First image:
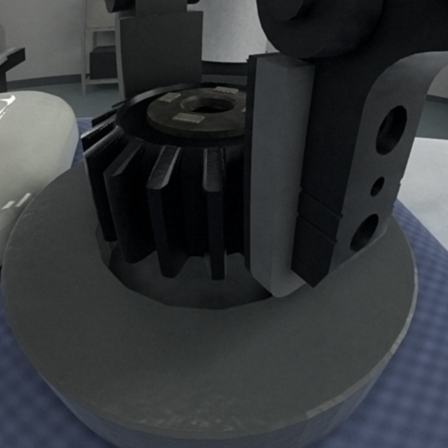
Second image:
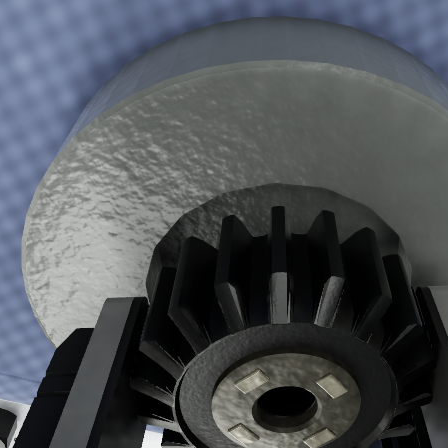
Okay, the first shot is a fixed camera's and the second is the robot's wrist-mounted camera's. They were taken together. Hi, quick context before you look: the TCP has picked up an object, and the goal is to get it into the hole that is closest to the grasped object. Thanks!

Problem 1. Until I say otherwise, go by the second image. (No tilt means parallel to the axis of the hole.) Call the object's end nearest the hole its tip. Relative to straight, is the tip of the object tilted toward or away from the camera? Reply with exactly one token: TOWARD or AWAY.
AWAY
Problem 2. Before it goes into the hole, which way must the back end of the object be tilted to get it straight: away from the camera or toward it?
The back end must be tilted 2° away from the camera.
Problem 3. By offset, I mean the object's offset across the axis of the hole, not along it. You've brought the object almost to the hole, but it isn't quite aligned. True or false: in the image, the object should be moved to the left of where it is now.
True
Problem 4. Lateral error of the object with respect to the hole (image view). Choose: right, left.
Right
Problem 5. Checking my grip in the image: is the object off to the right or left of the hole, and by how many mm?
Right, 1 mm
